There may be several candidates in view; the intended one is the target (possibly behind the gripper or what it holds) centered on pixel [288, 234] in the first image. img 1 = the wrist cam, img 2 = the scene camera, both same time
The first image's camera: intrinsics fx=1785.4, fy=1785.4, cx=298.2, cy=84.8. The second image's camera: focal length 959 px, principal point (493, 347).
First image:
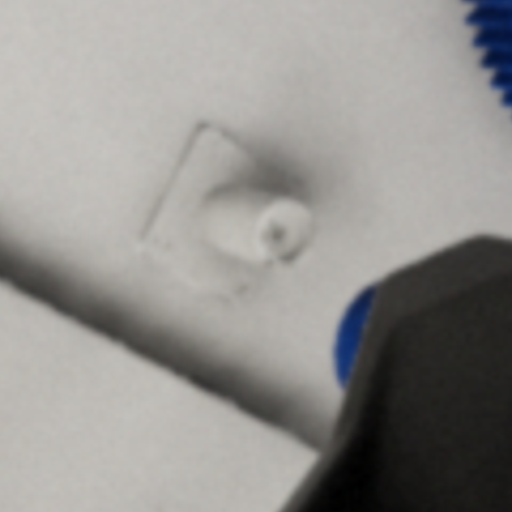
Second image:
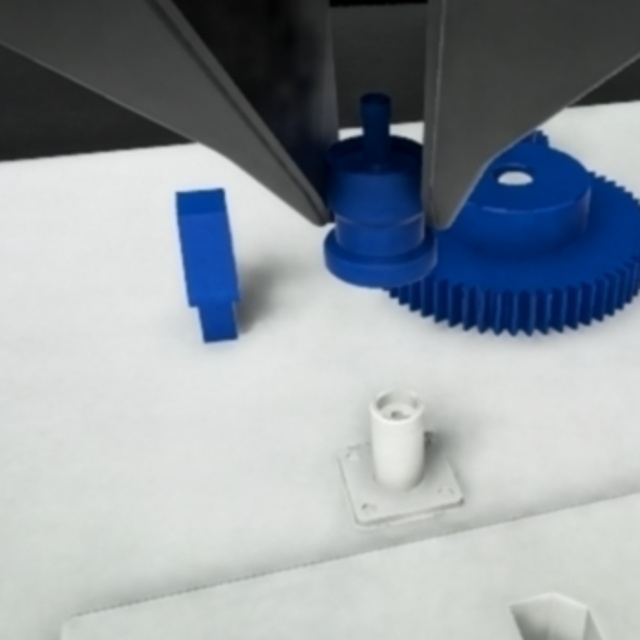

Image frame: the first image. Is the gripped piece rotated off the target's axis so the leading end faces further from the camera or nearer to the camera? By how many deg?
nearer, 1°
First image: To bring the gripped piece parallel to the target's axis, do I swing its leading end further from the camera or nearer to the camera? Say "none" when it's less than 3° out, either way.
none
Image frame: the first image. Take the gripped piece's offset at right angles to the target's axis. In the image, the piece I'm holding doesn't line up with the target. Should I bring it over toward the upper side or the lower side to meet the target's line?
upper
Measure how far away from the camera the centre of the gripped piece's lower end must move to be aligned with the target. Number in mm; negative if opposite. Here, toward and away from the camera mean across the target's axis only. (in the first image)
5.5
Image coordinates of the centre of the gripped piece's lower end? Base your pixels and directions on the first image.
(389, 346)
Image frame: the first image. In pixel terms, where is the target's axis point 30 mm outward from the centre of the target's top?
(441, 275)
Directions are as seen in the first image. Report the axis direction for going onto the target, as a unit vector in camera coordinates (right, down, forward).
[-0.53, -0.07, 0.84]
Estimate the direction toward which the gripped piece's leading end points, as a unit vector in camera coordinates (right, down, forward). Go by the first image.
[-0.55, -0.04, 0.83]
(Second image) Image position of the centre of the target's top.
(397, 404)
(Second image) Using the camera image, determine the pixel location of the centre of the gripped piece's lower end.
(381, 261)
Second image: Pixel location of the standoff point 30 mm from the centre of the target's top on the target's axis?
(392, 236)
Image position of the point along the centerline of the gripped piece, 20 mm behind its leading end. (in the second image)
(375, 110)
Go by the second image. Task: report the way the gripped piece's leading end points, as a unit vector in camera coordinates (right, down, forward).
[-0.03, 0.82, 0.57]
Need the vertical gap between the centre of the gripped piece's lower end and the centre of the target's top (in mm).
32.2 mm
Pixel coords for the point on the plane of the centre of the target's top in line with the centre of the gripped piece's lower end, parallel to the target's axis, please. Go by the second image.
(387, 447)
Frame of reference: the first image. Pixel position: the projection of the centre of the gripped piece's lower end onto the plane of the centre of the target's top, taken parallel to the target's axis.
(229, 291)
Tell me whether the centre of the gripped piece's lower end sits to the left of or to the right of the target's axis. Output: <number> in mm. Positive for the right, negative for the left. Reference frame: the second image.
-1.6
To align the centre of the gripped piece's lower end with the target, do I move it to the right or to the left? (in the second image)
right
